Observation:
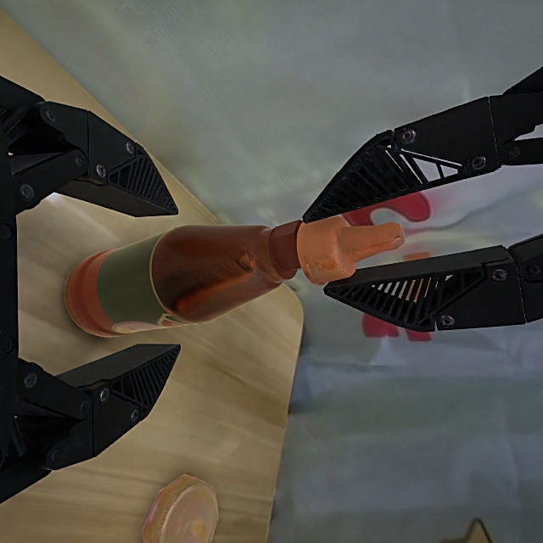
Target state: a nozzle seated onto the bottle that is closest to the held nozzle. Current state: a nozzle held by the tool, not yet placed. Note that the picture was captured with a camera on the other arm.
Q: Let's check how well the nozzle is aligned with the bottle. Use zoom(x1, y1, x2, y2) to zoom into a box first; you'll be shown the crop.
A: zoom(280, 140, 440, 300)
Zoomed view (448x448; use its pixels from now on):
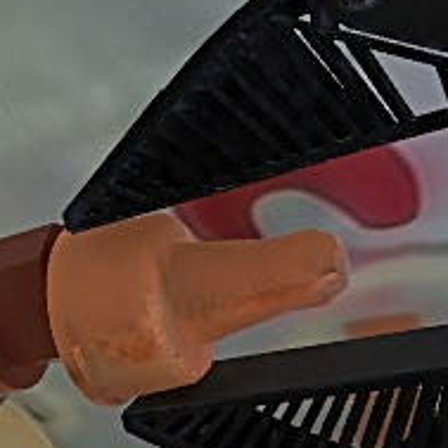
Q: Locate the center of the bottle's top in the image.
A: [77, 289]
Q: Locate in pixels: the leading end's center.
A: [92, 316]
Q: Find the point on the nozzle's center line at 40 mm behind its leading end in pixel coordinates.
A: [328, 266]
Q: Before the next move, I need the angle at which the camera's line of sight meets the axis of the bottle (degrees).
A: 62°
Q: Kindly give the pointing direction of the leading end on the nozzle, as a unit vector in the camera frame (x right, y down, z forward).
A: [-0.82, 0.16, 0.55]
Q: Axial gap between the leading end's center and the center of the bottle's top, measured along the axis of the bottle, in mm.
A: 2.8 mm
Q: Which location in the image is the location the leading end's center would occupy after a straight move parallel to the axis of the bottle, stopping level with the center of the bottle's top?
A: [78, 319]
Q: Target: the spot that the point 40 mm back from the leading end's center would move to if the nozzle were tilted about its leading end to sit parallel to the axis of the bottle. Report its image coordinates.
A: [326, 263]
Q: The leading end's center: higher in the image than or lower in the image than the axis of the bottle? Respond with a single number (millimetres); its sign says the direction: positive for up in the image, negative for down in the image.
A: -5.3
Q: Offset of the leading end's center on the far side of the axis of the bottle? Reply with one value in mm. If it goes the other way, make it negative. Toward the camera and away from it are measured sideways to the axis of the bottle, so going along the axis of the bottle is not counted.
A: -2.2
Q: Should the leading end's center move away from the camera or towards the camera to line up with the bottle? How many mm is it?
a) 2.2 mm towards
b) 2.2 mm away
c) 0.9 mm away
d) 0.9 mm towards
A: b
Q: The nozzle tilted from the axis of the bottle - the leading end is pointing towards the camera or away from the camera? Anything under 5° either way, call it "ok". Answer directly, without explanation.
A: ok
